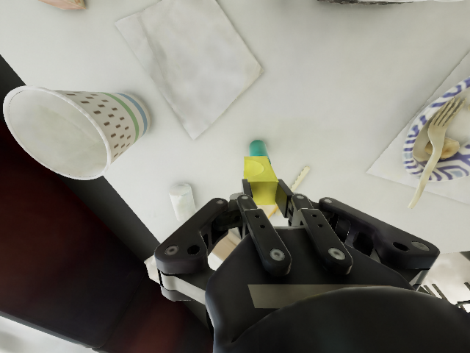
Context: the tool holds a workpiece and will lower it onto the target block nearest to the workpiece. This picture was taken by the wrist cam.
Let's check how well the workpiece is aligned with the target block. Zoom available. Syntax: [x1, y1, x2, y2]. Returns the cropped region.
[220, 130, 320, 230]
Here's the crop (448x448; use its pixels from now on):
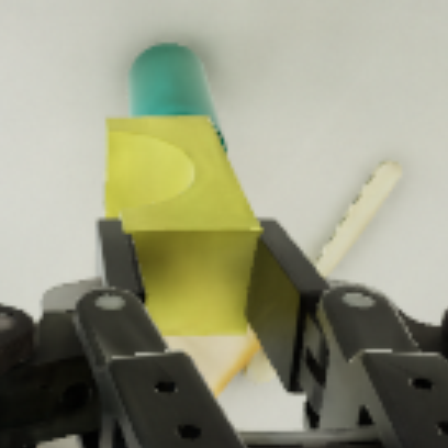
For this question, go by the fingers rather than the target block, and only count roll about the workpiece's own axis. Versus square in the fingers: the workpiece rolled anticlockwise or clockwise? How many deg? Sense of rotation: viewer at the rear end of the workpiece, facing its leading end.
1° anticlockwise
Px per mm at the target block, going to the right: 3.4
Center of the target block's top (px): (178, 157)
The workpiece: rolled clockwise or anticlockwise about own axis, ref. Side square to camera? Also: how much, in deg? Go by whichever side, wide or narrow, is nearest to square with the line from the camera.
17° clockwise
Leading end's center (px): (154, 162)
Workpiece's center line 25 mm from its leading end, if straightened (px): (159, 207)
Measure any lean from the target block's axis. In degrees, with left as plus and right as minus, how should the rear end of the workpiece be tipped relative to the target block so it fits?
+4°
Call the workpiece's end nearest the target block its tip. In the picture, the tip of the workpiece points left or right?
left
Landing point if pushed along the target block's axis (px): (153, 158)
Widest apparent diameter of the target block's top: 98 px
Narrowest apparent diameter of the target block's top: 84 px
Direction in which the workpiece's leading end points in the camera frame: [-0.02, -0.51, 0.86]
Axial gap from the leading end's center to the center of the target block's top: 2.3 mm
